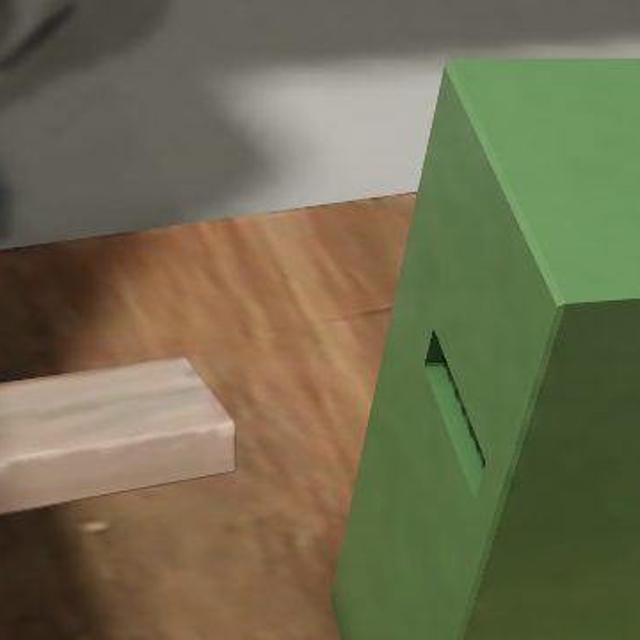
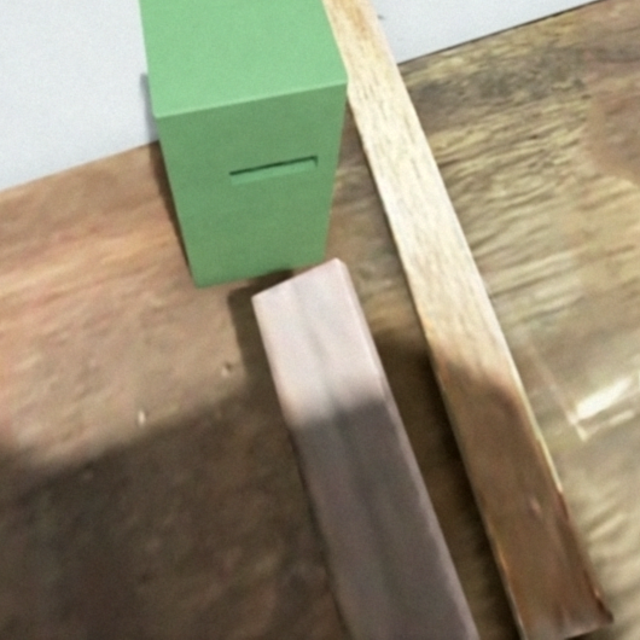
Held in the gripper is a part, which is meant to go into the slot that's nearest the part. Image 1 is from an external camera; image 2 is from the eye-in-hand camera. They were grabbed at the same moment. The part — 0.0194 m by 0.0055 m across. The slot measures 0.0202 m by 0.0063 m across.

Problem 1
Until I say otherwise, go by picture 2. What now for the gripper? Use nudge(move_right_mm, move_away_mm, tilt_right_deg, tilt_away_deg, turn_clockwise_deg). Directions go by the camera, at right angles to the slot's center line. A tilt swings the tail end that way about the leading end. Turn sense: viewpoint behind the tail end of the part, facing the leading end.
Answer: nudge(0.5, 3.0, -4, -2, 25)
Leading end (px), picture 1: (211, 411)
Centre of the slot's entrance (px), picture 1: (453, 412)
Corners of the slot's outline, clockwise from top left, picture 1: (433, 327), (486, 462), (474, 501), (423, 367)
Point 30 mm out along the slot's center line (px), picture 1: (171, 440)
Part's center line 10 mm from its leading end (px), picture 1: (110, 428)
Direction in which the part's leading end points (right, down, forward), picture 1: [0.87, -0.13, 0.48]
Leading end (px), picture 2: (297, 279)
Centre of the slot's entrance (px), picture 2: (274, 170)
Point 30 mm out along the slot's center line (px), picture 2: (306, 302)
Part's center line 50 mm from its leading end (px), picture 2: (393, 583)
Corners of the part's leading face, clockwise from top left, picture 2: (249, 296), (336, 256), (345, 262), (261, 301)
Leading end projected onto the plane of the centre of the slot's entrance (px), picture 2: (270, 164)
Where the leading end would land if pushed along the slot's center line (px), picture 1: (456, 388)
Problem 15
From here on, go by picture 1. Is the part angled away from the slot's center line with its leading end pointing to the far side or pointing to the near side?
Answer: Far side
